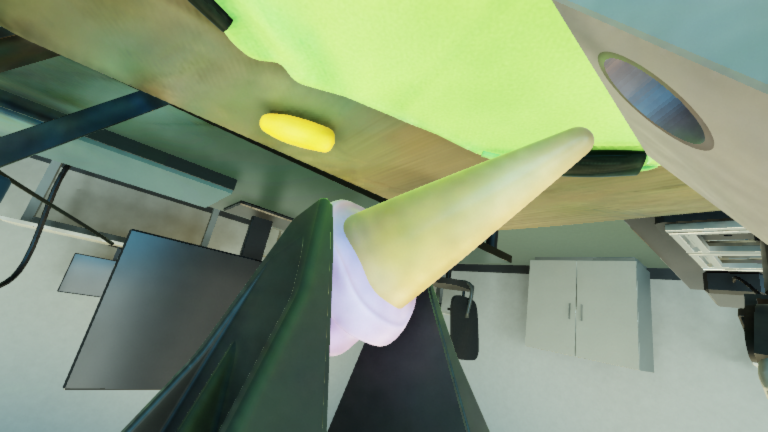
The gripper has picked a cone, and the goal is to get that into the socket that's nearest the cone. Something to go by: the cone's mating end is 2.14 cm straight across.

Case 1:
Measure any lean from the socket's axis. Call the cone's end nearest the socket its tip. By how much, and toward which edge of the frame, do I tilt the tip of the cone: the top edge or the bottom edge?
10° toward the top edge
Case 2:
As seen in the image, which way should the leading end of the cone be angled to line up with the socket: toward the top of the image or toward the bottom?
top
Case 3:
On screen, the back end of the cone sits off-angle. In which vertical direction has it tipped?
Up
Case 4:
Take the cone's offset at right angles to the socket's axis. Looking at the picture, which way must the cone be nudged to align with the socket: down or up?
Down
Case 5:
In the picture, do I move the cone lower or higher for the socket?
Move it lower in the picture.
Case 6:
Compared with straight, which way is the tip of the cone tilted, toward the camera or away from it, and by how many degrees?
Away from the camera, 5°
